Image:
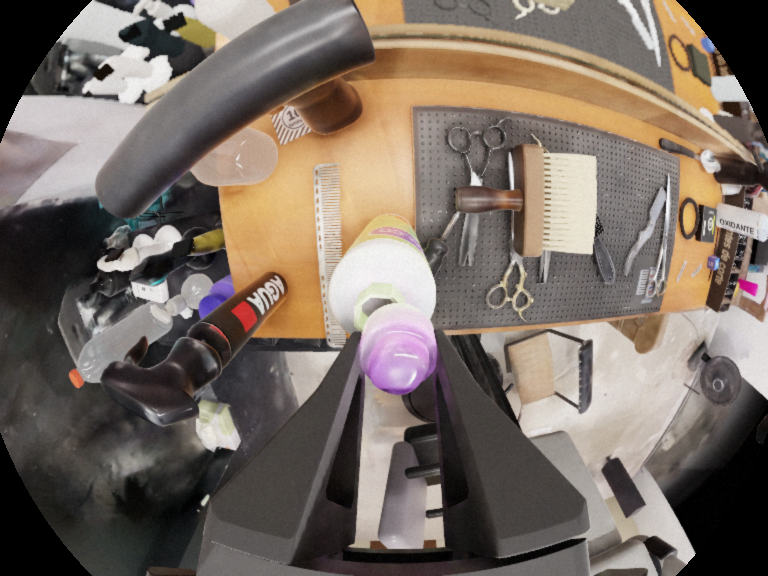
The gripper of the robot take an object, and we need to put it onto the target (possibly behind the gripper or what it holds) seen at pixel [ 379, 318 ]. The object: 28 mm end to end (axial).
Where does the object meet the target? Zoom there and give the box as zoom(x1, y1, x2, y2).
zoom(330, 260, 480, 410)
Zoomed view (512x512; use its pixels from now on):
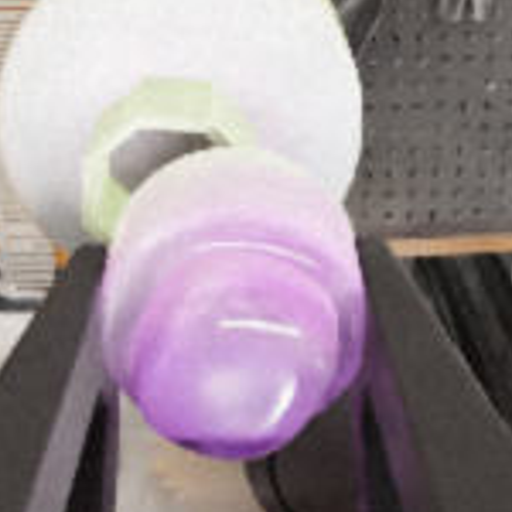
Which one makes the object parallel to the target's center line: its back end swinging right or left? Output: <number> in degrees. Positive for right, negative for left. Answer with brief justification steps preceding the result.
Leading end at (233, 253)
20 mm back along its center line: (231, 353)
If it were straight, that would be at (234, 354)
The difference has a component of 3.6 px left
At about 10.39 px/mm, that's 3.6 / 10.39 = 0.3 mm
Its back end leans asin(0.3 / 20) = 1° that way, so its leading end points right
Final answer: 1
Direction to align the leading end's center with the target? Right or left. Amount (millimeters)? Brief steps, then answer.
Leading end at (233, 253), target at (168, 200)
Gap along the axis ≈ 7.2 mm
Pushed straight on, it lands at (233, 224)
Its miss has a component of 66.7 px right
Scale that way ≈ 8.31 px/mm
Offset = 66.7 / 8.31 = 8.0 mm
Final answer: left, 8.0 mm
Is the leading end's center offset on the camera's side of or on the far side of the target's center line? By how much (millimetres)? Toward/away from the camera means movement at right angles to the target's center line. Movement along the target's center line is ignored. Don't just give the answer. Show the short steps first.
Leading end at (233, 253), target at (168, 200)
Gap along the axis ≈ 7.2 mm
Pushed straight on, it lands at (233, 224)
Its miss has a component of 21.2 px away from the camera
Scale that way ≈ 7.39 px/mm
Offset = 21.2 / 7.39 = 2.9 mm
Final answer: far side, 2.9 mm
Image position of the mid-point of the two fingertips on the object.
(231, 274)
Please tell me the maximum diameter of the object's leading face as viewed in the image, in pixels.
240 px
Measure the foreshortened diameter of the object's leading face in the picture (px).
209 px
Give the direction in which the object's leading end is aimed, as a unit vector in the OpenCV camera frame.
[0.06, -0.33, 0.94]
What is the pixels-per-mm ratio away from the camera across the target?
7.5
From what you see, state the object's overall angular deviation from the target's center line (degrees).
1°
